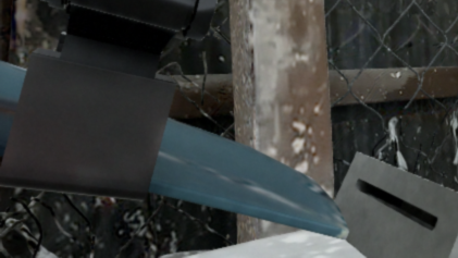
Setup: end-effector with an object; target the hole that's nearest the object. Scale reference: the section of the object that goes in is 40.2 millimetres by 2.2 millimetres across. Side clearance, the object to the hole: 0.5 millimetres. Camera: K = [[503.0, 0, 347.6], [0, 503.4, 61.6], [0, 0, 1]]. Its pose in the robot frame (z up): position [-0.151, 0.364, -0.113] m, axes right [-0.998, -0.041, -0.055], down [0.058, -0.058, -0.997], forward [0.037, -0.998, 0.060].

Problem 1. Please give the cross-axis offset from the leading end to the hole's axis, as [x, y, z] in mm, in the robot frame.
[-1.7, -3.1, 5.3]
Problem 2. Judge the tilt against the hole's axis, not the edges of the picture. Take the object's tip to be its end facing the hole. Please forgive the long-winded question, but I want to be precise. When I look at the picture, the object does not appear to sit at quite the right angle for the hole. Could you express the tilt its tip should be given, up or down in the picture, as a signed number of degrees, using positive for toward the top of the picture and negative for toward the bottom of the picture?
-5°
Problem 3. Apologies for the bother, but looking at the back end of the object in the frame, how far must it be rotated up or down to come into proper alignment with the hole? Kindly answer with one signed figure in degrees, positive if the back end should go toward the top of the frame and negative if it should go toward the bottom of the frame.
+5°
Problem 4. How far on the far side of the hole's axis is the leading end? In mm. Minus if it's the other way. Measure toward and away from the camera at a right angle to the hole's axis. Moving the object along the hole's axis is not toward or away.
-2.1
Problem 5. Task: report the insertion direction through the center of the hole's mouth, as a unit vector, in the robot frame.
[-0.77, -0.42, -0.48]
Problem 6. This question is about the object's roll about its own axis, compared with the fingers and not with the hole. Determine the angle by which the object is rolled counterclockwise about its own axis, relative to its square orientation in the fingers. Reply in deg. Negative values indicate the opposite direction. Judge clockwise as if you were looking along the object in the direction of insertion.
-6
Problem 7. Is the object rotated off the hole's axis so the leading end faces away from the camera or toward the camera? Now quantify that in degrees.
Away, 2°
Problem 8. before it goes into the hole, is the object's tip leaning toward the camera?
no
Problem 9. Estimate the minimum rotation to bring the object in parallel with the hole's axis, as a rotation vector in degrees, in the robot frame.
[3, -4, -2]
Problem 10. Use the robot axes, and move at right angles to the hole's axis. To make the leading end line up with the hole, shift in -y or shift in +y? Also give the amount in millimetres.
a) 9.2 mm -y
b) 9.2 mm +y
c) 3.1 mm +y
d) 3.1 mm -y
d
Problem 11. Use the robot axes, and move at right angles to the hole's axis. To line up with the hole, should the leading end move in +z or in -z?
+z
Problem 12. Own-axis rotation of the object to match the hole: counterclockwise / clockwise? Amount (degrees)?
Counterclockwise, 10°
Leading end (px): (331, 201)
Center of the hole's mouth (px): (390, 200)
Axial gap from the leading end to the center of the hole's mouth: 16.2 mm
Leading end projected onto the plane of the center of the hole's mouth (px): (385, 225)
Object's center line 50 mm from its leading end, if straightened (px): (124, 110)
